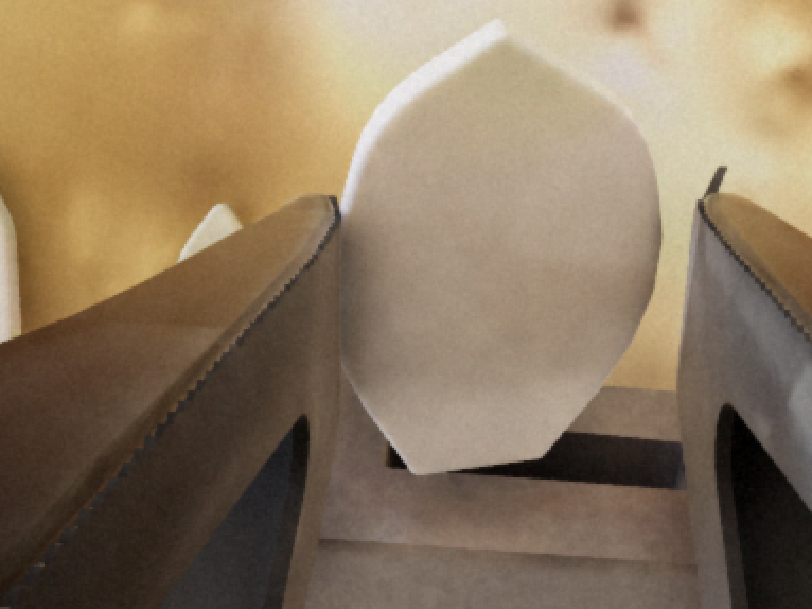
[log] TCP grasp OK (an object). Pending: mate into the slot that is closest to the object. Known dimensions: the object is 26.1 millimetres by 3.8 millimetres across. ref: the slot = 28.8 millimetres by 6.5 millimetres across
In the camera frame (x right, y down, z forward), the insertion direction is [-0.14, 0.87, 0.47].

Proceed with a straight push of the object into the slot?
No. Turn the object 10.1 degrees clockwise, as seen from its tail end. Move the object 5.9 mm to the right and 5.9 mm further from the camera. Then slide it straight in.
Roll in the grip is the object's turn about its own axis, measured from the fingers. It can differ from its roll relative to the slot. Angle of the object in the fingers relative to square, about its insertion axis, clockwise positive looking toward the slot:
-9.7°
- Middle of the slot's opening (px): [539, 453]
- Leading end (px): [472, 460]
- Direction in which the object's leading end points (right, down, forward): [-0.13, 0.88, 0.46]
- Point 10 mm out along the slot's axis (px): [551, 370]
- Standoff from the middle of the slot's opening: 3.9 mm
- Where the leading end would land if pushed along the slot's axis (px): [468, 492]
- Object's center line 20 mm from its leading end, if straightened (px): [493, 274]
